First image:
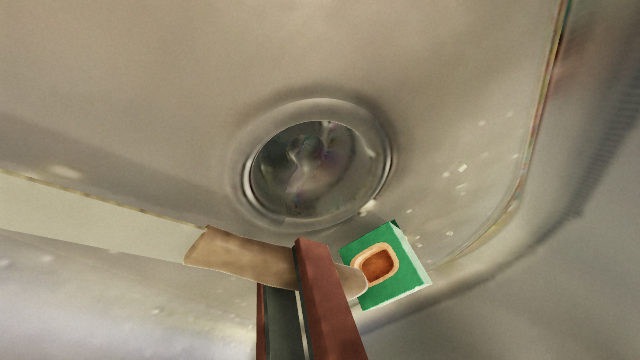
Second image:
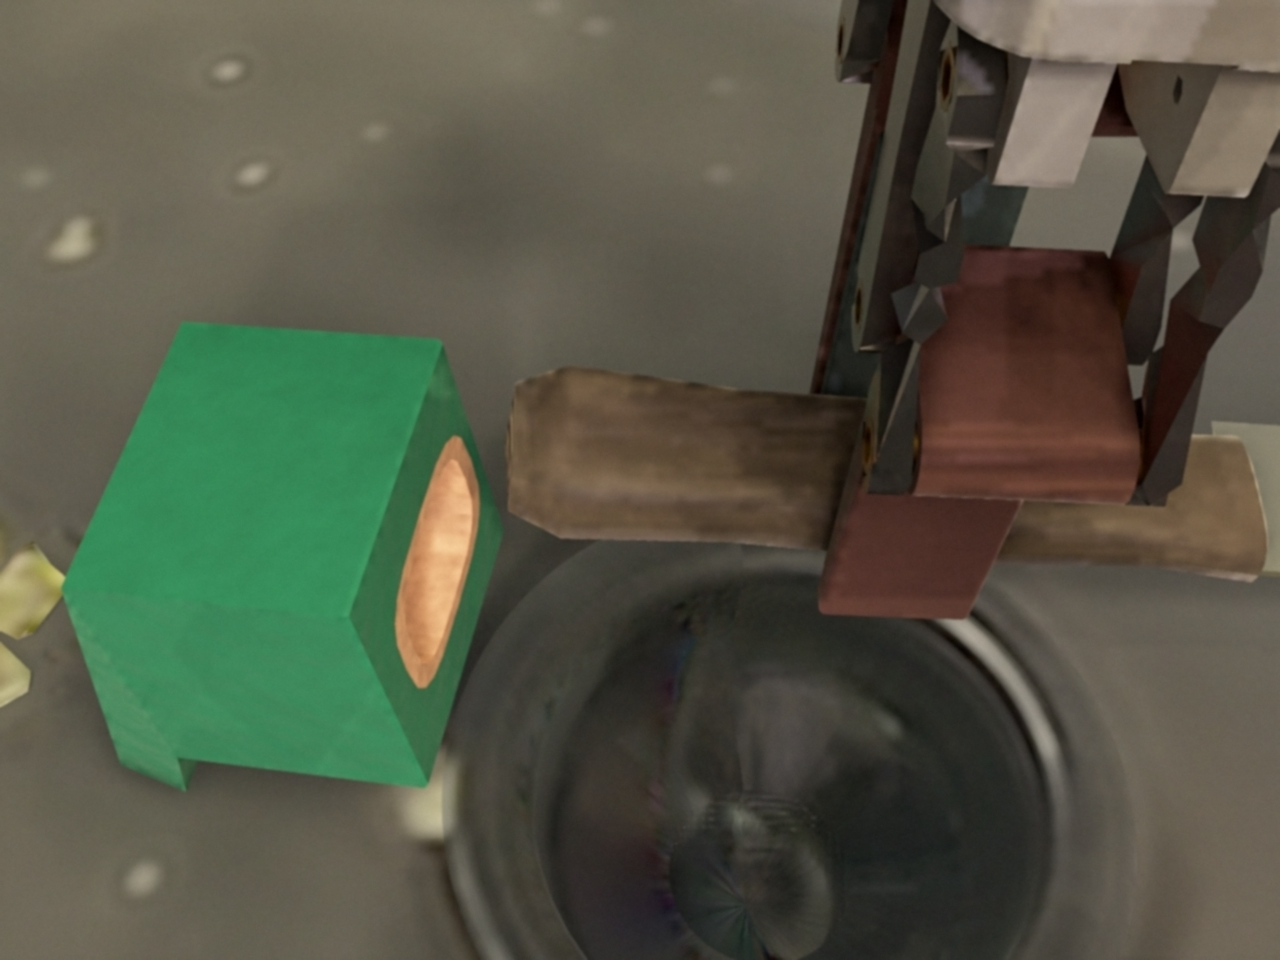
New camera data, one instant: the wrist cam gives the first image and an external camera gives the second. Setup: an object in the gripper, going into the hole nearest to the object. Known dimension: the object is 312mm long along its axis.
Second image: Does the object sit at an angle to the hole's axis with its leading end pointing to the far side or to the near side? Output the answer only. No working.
near side
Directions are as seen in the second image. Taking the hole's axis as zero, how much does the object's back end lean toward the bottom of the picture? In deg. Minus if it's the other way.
0
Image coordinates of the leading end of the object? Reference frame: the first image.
(357, 287)
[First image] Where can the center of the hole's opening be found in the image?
(373, 264)
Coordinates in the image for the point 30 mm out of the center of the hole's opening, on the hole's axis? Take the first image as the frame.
(356, 261)
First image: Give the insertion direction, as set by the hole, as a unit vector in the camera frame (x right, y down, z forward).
[0.52, 0.35, 0.78]
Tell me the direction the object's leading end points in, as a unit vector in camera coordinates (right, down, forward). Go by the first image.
[0.72, 0.42, 0.55]
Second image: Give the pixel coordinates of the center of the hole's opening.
(439, 560)
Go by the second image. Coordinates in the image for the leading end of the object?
(504, 445)
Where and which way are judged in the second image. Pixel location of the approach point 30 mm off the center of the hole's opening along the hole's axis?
(647, 580)
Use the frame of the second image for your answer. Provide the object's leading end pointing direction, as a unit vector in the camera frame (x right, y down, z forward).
[-0.99, -0.08, -0.09]
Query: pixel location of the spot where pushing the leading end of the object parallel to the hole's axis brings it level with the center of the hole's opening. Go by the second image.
(451, 440)
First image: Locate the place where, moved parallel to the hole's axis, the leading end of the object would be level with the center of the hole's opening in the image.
(362, 286)
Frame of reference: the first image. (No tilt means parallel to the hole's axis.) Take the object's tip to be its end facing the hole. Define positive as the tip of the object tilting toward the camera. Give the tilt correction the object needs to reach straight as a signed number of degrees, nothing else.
-16
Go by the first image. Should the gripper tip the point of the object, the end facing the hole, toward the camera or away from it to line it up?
Away from it
